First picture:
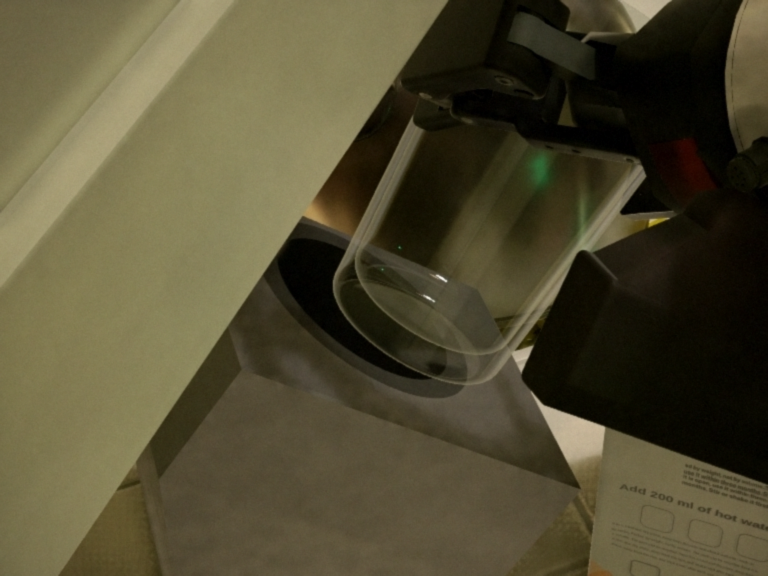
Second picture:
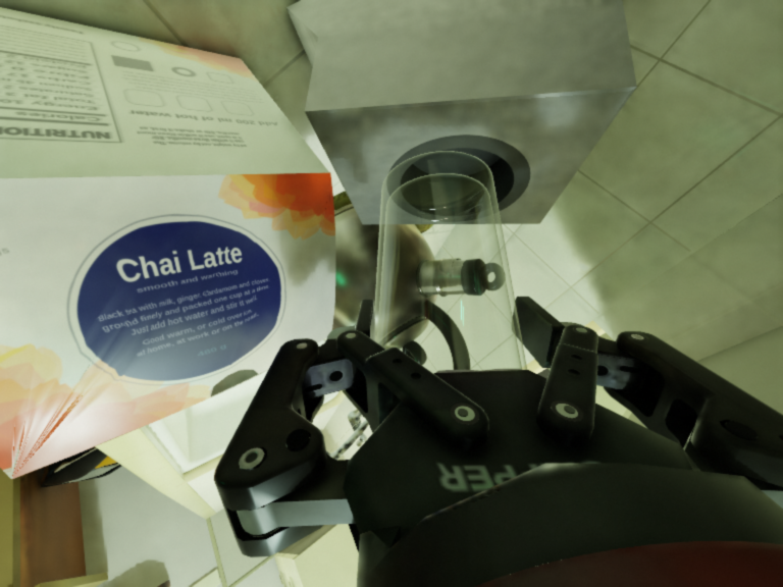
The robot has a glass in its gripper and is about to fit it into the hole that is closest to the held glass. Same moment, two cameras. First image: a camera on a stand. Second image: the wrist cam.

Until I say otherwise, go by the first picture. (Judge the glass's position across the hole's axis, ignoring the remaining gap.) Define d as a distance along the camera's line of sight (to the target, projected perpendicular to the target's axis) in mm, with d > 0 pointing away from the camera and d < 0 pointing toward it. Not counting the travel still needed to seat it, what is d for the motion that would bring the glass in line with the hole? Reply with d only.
4.2
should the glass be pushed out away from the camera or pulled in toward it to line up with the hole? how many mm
pushed out away from the camera, 4.2 mm
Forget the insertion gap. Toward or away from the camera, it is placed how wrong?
Too much toward the camera
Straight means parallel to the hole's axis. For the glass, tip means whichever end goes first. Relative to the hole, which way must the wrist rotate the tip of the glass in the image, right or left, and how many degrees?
Left, 7 degrees
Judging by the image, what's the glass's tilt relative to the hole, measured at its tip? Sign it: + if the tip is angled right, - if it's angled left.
7°
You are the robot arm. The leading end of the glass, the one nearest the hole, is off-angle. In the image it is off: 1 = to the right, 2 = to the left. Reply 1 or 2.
1
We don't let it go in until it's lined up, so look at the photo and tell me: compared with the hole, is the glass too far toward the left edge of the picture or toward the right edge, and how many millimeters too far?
Toward the right edge, 19.2 mm
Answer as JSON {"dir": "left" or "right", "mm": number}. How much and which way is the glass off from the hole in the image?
{"dir": "right", "mm": 19.2}
